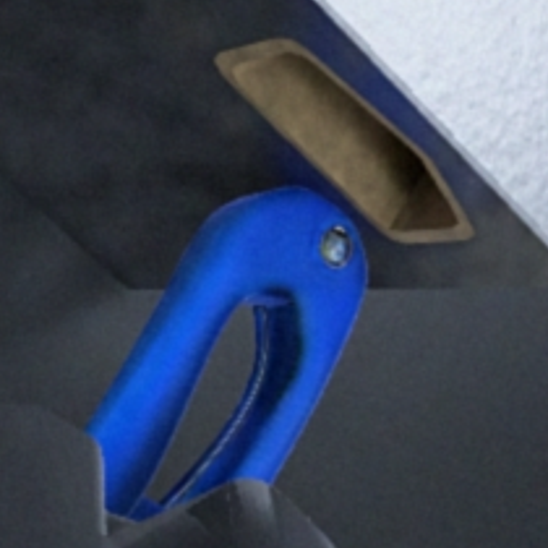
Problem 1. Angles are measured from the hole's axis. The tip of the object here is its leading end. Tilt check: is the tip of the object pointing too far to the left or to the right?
left
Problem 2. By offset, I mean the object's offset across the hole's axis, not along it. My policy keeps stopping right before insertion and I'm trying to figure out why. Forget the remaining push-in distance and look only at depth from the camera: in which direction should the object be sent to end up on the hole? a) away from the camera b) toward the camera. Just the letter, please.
b
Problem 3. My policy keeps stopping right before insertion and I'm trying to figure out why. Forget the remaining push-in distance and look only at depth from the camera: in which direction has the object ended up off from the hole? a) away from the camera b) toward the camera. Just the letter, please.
a
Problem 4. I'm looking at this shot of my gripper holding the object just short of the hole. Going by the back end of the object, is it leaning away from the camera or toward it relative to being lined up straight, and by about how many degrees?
Toward the camera, 6°
